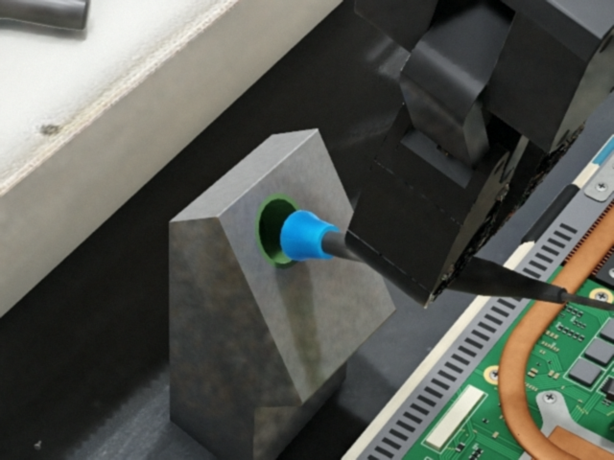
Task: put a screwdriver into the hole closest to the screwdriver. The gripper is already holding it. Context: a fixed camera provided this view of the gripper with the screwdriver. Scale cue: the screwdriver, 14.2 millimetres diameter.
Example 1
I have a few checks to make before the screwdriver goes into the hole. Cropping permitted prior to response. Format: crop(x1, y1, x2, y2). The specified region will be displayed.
crop(250, 170, 390, 310)
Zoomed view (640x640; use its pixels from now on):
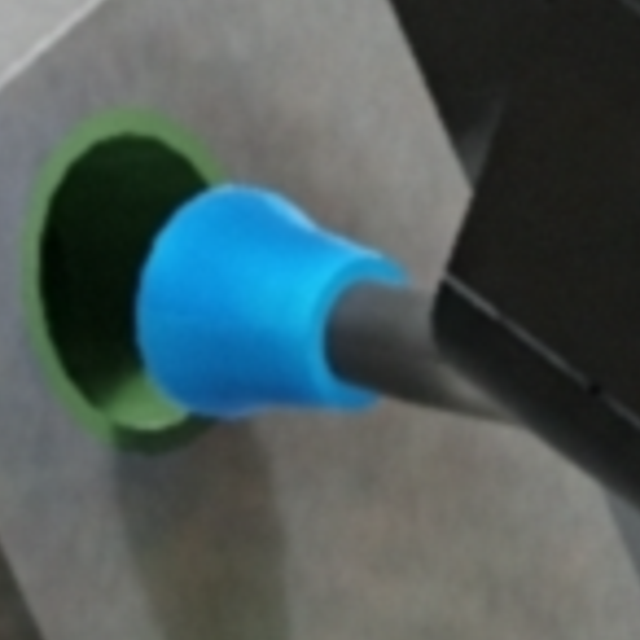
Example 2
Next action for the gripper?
Swing the screwdriver's back end 13° toward the top of the picture and 4° to the far side, pivoting on its leading end. Then guide it straight in.
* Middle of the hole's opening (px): (139, 281)
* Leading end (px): (208, 297)
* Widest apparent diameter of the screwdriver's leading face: 228 px
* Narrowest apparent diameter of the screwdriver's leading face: 158 px
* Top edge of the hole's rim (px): (124, 132)
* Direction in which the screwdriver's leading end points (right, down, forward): [-0.70, -0.16, 0.69]
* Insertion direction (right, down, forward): [-0.75, 0.08, 0.66]
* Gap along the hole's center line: 5 mm
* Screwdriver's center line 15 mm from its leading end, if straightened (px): (389, 278)
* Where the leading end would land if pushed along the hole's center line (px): (150, 303)
